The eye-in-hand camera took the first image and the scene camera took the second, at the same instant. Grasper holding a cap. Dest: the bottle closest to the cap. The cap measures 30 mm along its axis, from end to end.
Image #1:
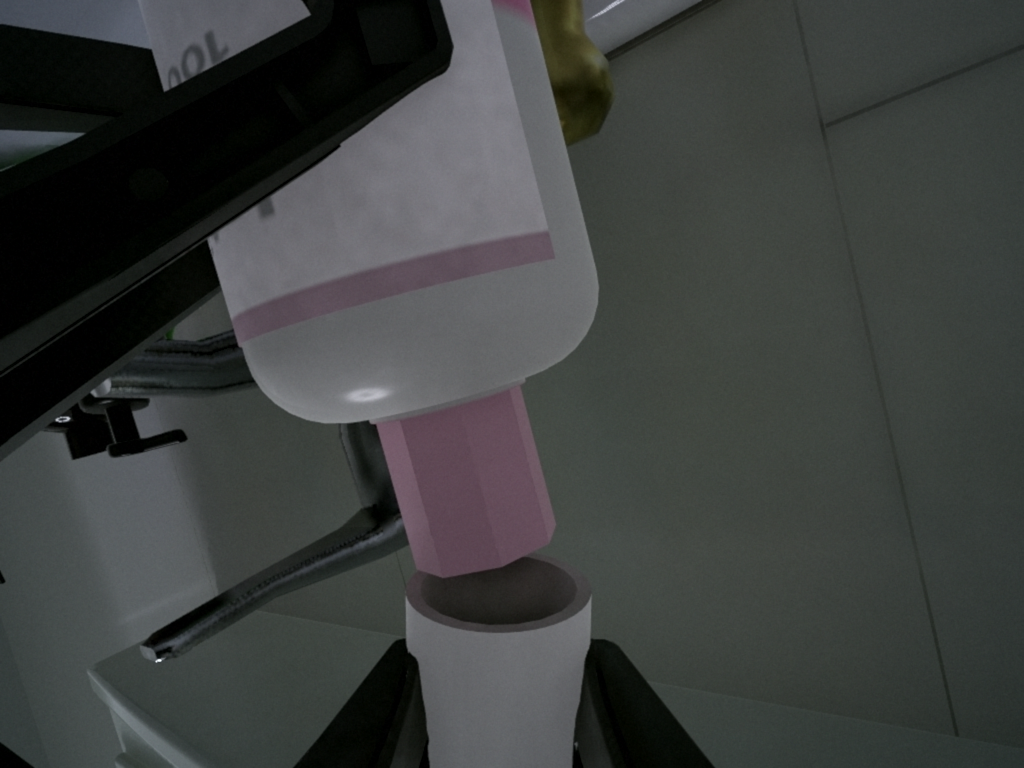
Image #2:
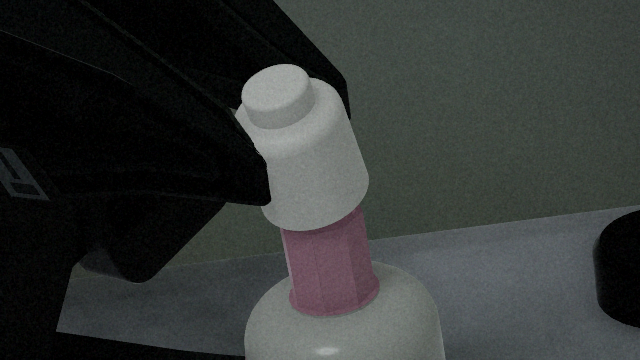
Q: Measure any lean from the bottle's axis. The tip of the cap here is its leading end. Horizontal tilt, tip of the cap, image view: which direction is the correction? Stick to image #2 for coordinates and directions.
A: Left

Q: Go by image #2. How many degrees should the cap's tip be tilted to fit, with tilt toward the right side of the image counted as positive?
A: -8.1°

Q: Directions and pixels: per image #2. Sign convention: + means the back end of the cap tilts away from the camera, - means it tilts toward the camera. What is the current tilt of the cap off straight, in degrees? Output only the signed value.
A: -13.8
